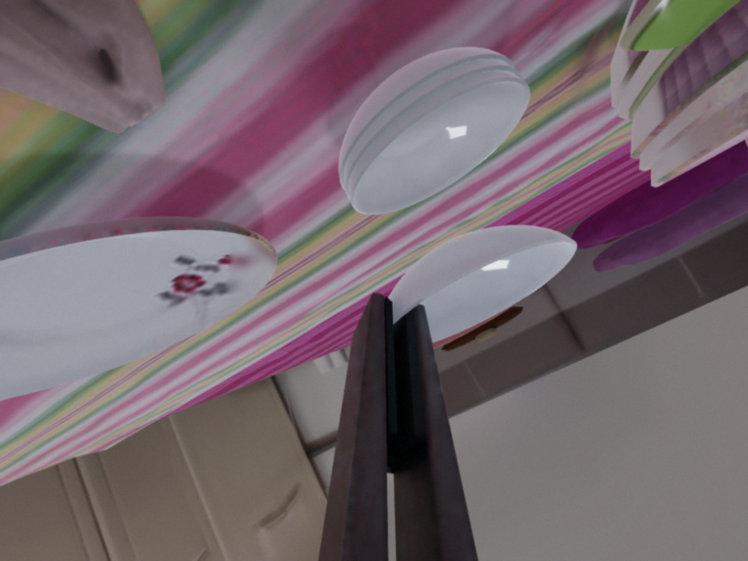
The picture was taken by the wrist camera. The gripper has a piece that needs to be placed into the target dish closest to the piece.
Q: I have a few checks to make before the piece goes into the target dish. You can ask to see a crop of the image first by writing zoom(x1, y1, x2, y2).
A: zoom(150, 0, 600, 450)
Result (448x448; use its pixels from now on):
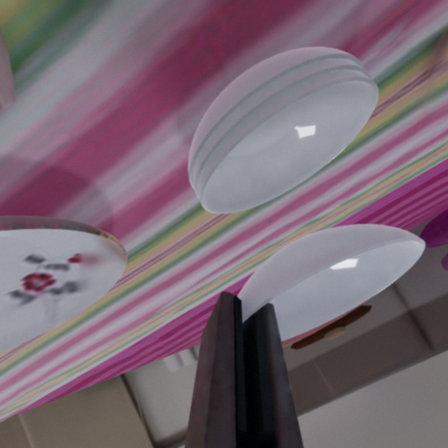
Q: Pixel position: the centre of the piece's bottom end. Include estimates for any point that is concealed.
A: (299, 260)
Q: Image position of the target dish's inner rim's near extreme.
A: (270, 118)
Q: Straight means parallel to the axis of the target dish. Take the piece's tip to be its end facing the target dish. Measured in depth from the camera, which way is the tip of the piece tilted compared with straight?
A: Away from the camera
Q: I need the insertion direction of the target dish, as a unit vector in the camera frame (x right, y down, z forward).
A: [-0.46, -0.87, 0.17]
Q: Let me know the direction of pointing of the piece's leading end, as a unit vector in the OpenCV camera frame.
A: [-0.39, -0.84, 0.38]
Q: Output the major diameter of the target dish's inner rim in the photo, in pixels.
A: 200 px
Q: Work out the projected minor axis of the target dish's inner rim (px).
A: 69 px
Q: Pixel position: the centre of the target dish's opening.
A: (287, 158)
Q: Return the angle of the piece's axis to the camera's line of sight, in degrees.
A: 70°
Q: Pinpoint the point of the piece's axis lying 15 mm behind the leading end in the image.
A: (317, 293)
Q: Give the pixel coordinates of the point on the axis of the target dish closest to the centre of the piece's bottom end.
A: (336, 239)
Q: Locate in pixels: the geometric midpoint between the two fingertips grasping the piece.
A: (236, 321)
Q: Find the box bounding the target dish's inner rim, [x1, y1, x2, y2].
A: [205, 83, 373, 211]
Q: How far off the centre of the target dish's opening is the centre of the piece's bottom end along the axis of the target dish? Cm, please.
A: 3.82 cm
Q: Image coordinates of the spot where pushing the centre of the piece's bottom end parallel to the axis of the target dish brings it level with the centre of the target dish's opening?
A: (252, 180)
